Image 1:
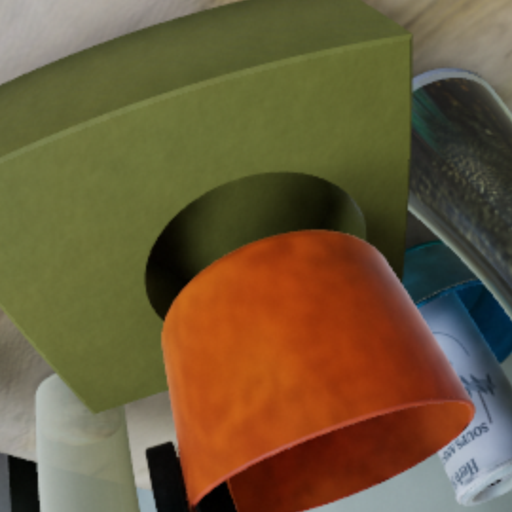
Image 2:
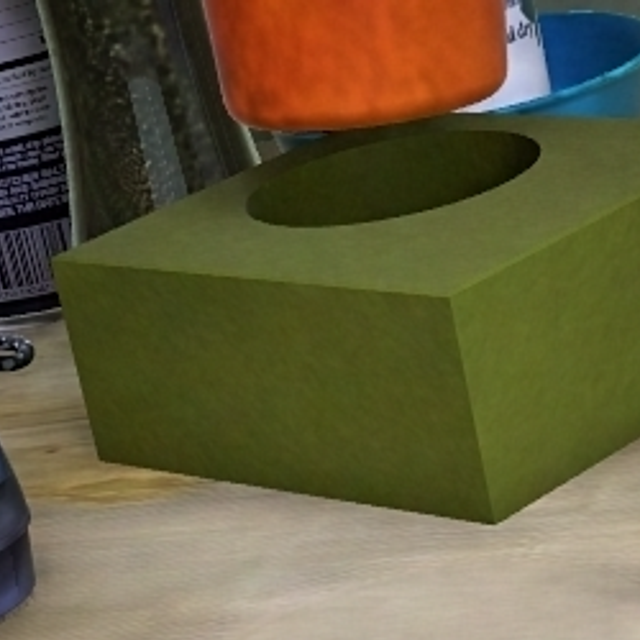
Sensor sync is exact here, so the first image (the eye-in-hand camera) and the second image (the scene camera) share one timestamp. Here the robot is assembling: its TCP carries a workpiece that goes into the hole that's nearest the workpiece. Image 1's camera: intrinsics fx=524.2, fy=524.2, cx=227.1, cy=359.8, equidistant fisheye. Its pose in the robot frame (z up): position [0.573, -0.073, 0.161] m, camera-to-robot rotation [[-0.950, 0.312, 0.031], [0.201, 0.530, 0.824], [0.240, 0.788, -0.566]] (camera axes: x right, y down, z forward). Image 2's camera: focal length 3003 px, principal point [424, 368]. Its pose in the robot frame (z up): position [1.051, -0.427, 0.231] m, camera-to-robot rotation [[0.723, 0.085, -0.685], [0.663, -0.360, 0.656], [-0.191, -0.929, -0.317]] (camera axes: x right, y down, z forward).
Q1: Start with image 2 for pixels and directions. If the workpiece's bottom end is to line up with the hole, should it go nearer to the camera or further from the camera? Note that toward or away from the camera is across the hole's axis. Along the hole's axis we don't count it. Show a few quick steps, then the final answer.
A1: Image 2: leading end at [369, 107], hole at [392, 176]
Image 1: leading end at [274, 304], hole at [260, 268]
Let g be the gap along the axis, d the offset away from image 2's camera, and s the offset to the right in image 2
s ≈ -2.1 mm
In image 2 it looks 16.7 mm out along the axis: 0.97 g + 0.25 d = 16.7
In image 1 it looks -0.2 mm across the axis (right is positive): 0.64 d - 0.77 s = -0.2
Solving: g = 17.9 mm, d = -2.8 mm
Final answer: further
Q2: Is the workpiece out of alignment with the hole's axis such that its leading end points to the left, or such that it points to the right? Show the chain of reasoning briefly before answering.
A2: Leading end at [369, 107]
20 mm back along its center line: [358, 22]
If it were straight, that would be at [351, 24]
The difference has a component of 6.7 px to the right
At about 4.36 px/mm, that's 6.7 / 4.36 = 1.5 mm
Its rear end leans asin(1.5 / 20) = 4° that way, so its leading end points to the left
Final answer: left
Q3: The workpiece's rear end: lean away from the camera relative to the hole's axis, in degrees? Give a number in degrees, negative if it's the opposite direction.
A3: 5
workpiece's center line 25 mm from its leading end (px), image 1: [304, 381]
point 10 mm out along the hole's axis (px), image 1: [269, 291]
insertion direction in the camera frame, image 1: [-0.24, -0.79, 0.57]
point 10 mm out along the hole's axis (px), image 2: [384, 136]
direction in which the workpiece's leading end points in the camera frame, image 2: [0.12, 0.96, 0.24]
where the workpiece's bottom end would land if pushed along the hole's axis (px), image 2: [384, 181]
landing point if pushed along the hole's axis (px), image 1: [256, 261]
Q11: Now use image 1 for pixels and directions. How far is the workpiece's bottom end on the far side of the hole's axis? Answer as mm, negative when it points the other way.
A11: -3.6
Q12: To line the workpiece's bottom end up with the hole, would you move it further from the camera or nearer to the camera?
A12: further
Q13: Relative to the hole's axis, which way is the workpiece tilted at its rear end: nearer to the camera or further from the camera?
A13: further
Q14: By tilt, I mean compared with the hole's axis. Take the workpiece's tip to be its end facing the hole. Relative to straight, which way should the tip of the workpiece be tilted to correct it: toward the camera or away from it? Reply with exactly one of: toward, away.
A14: away
